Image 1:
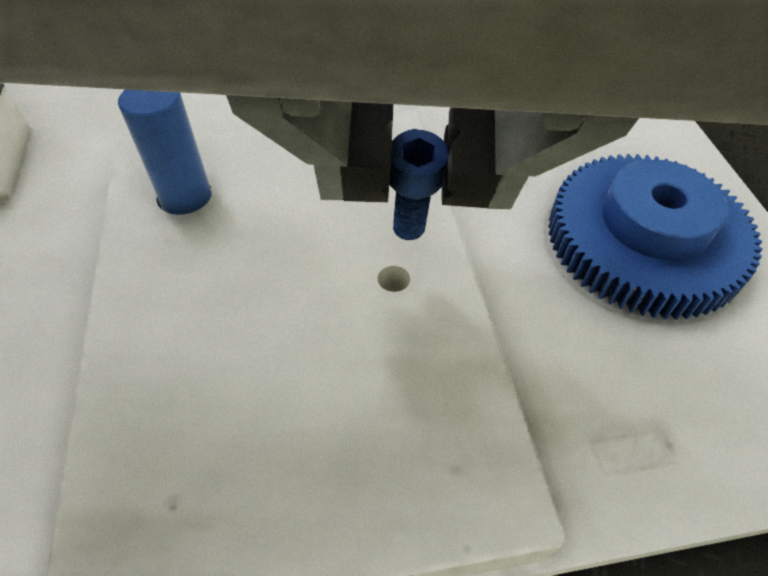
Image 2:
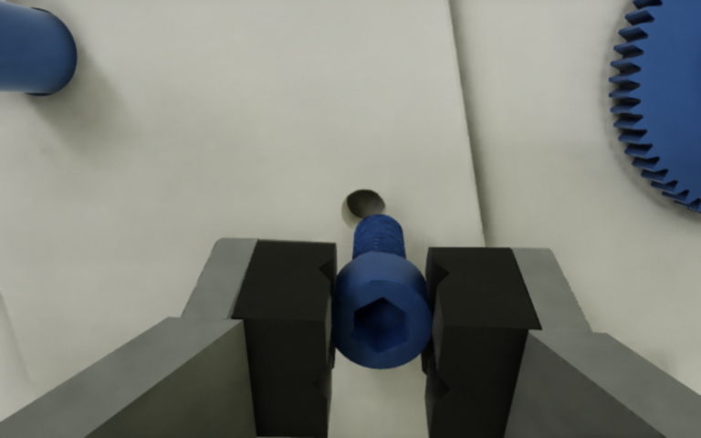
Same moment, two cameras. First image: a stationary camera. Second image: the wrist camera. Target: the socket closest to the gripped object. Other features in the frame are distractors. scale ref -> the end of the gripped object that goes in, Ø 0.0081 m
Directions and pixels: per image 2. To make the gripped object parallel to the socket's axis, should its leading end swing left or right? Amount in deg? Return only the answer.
right, 1°
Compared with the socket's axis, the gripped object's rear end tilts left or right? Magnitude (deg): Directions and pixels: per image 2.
right, 1°
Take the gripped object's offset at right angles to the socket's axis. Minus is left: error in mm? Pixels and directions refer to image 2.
3.3 mm
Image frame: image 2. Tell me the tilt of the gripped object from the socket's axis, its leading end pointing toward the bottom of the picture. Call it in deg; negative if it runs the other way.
-9
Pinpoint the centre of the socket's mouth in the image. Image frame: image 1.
(393, 278)
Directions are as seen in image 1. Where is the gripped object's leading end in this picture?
(409, 227)
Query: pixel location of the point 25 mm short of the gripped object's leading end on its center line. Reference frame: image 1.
(417, 161)
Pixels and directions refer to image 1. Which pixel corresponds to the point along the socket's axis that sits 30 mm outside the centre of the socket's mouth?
(397, 201)
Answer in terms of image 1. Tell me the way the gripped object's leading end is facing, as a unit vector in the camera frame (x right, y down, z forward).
[-0.03, 0.46, 0.89]
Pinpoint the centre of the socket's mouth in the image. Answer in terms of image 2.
(363, 211)
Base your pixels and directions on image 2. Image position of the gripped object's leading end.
(378, 235)
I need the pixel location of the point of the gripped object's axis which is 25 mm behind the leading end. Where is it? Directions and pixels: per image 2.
(380, 313)
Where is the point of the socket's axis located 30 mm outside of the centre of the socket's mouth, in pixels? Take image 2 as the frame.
(356, 249)
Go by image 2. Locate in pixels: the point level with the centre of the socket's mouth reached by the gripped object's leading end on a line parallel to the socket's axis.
(380, 210)
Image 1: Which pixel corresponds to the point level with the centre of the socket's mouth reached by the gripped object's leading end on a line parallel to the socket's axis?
(405, 278)
